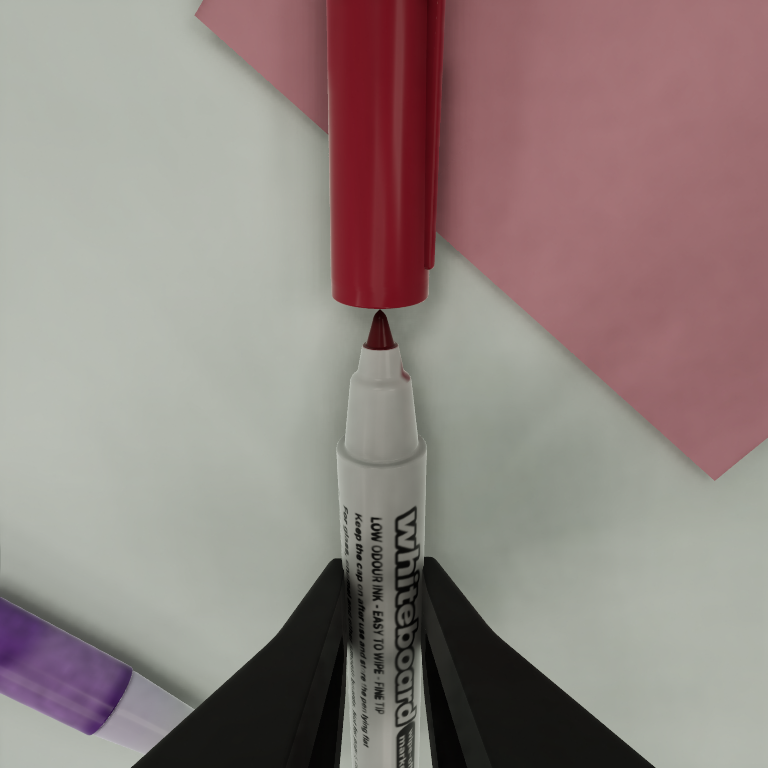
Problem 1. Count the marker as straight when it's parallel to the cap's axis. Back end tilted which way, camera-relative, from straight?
Toward the camera.
